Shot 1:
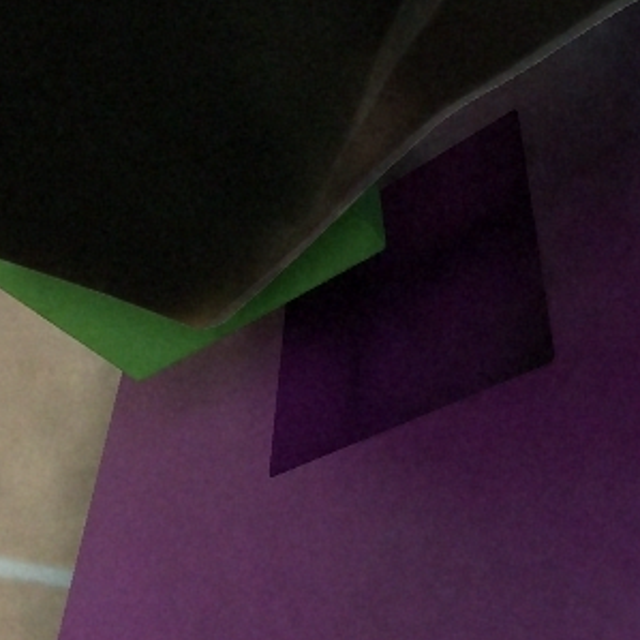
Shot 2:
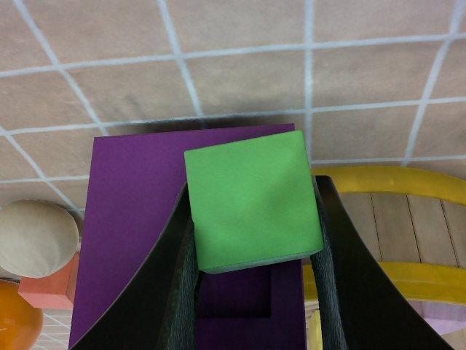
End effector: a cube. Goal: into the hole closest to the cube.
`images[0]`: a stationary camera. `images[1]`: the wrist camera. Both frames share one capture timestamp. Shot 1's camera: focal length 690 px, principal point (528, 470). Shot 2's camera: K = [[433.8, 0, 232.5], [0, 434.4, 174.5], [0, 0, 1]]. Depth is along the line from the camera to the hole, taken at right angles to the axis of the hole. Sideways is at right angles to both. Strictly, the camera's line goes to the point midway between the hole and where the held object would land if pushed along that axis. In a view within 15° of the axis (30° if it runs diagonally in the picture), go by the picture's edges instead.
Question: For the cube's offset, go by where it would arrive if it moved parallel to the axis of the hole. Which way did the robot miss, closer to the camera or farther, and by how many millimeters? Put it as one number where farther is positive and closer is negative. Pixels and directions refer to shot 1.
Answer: +19.9 mm
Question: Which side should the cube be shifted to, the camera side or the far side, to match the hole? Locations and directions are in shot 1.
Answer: The camera side, 19.9 mm.
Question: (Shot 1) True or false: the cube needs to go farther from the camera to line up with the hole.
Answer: False
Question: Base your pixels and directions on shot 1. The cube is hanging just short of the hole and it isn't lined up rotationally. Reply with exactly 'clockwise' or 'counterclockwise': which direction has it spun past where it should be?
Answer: counterclockwise
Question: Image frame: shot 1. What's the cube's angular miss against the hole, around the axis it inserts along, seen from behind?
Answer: 9 degrees counterclockwise
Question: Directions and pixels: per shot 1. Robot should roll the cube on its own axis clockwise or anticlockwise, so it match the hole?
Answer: clockwise
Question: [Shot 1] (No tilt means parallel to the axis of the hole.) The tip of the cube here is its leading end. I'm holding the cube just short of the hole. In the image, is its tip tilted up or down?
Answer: Down
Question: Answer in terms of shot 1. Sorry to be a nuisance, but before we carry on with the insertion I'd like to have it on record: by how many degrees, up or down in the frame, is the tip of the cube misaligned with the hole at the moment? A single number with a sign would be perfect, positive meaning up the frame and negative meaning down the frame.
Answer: -8°
